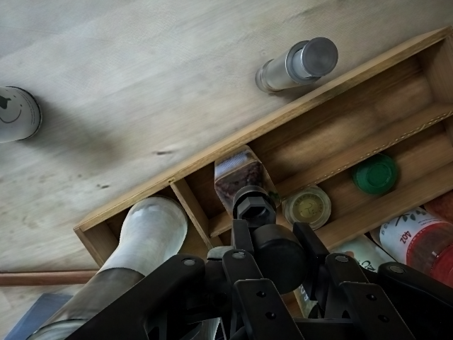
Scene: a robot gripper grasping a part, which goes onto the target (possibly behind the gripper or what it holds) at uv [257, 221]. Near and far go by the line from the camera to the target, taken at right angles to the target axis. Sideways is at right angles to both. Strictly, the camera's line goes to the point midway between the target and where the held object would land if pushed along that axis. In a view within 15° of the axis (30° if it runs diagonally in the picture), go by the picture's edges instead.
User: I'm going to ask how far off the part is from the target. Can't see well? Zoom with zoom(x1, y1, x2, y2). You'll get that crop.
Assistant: zoom(200, 190, 330, 320)
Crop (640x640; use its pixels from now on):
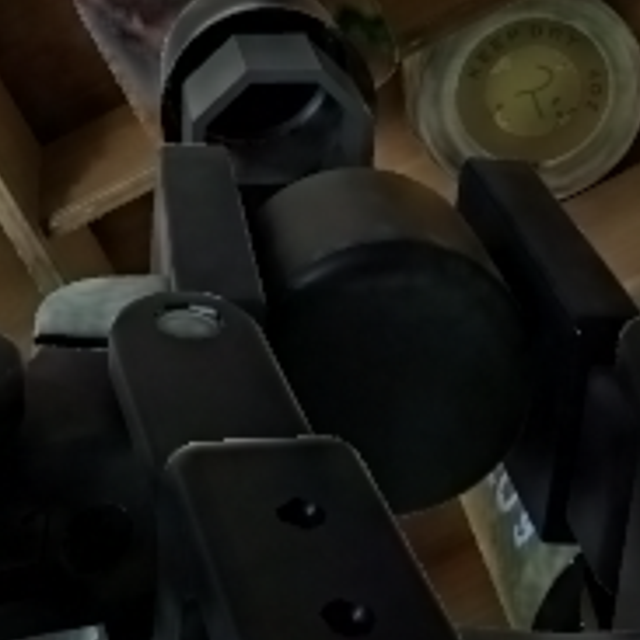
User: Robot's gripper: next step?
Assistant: Move the part 1.9 mm left and 6.6 mm closer to the camera. Then slide it straight on.
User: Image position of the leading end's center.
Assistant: [352, 292]
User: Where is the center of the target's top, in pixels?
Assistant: [283, 157]
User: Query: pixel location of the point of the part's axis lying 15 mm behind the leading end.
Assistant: [382, 369]
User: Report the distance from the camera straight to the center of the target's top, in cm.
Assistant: 18.1 cm
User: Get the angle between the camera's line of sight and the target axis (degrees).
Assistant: 23°
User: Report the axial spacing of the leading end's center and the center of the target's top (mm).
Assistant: 22.7 mm
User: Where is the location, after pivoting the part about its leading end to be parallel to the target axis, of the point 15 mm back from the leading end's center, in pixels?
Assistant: [381, 367]
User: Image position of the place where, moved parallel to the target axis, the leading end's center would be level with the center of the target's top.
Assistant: [317, 202]
